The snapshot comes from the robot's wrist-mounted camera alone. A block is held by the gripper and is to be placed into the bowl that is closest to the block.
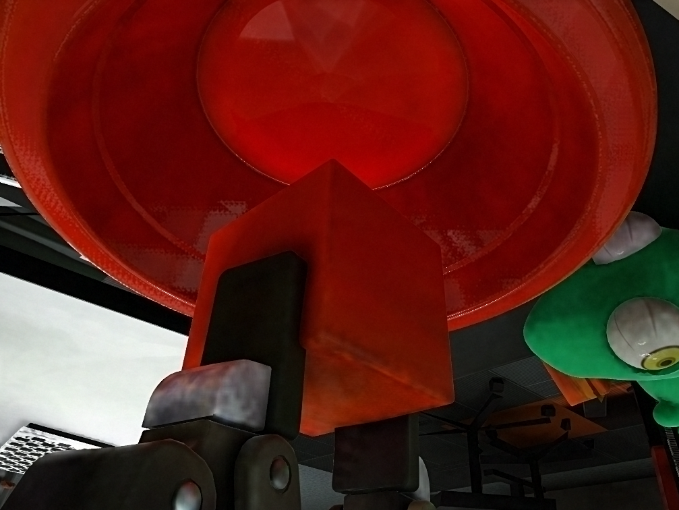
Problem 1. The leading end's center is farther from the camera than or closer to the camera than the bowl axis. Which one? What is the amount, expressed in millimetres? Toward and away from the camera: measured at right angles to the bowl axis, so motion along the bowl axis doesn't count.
Farther, 1.7 mm
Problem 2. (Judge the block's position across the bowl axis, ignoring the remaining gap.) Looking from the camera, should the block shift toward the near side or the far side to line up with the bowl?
Near side
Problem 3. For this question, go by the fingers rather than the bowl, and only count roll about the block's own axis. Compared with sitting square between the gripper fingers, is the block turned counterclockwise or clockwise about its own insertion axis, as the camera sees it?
Counterclockwise
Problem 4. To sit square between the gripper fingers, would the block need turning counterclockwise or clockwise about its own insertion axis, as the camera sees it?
Clockwise
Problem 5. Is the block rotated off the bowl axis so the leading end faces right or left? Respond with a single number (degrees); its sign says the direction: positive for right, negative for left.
-1
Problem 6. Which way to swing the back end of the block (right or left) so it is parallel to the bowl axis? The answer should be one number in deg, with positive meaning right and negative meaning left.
-1
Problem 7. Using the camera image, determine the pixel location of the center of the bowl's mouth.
[324, 212]
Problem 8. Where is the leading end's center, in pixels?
[326, 239]
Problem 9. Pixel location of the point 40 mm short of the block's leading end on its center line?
[318, 373]
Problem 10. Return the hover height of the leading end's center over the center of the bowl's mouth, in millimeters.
8.4 mm
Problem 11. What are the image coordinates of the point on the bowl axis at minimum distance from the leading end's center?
[322, 235]
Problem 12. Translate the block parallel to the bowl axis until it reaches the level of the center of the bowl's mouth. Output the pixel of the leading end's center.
[328, 216]
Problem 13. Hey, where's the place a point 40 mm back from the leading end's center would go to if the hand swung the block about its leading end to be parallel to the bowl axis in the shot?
[315, 372]
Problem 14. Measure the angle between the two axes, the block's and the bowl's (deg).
1 degree
